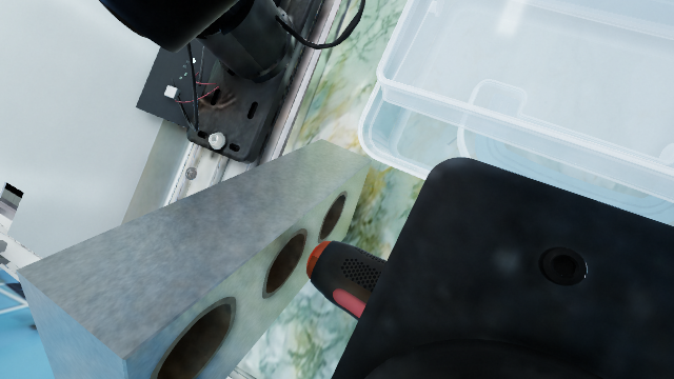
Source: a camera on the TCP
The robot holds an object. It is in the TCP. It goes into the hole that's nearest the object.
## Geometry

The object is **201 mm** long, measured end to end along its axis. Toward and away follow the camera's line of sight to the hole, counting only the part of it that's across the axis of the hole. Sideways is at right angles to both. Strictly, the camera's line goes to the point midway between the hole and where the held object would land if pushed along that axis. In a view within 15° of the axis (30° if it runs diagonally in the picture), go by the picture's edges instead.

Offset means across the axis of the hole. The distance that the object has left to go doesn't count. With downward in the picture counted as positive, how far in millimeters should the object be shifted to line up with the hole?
+8.9 mm
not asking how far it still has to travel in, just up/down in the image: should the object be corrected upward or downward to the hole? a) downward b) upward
a
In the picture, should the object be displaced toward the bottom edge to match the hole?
Yes
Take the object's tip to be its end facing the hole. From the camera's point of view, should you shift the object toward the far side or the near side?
The near side
